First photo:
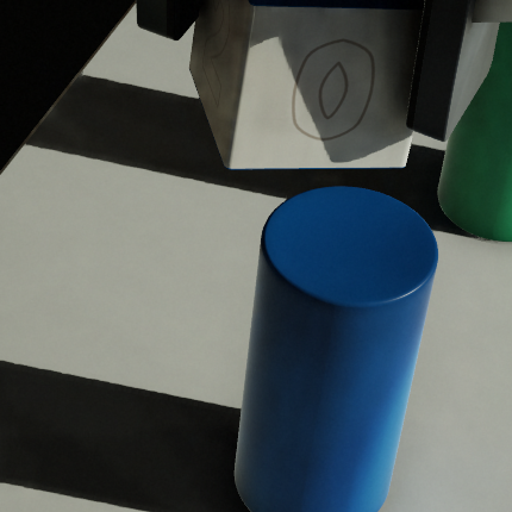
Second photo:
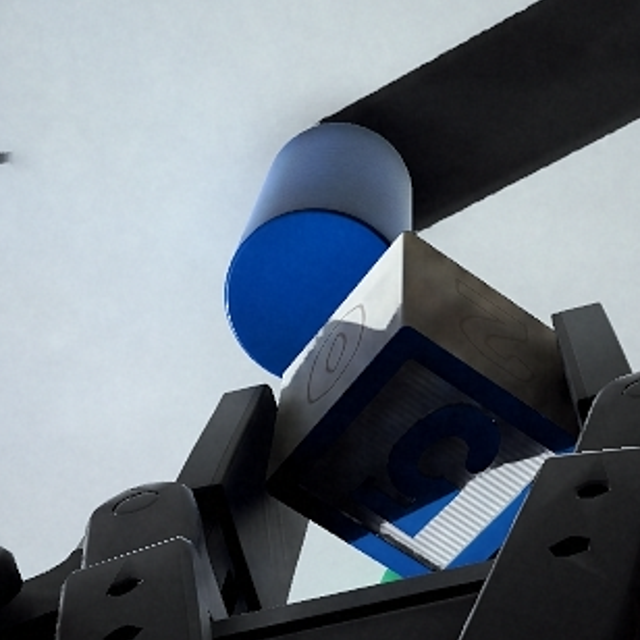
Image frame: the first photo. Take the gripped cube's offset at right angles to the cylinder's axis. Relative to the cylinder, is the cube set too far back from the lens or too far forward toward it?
Too far back from the lens, 11.9 mm.
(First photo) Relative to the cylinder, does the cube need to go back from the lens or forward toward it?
Forward toward the lens, 11.9 mm.
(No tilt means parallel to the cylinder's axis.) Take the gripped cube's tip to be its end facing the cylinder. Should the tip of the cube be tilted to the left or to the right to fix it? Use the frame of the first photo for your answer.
The tip should be tilted to the right.
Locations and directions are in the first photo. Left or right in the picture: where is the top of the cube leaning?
Right
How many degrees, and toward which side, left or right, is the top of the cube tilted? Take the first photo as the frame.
2.7 degrees, right
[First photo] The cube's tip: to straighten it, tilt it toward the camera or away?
Away, by 4.5°.
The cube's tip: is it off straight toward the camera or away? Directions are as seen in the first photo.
Toward, by 4.5°.
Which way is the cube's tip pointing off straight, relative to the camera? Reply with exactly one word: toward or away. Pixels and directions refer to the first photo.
toward
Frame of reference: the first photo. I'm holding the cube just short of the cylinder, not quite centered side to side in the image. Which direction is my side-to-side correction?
Rightward.
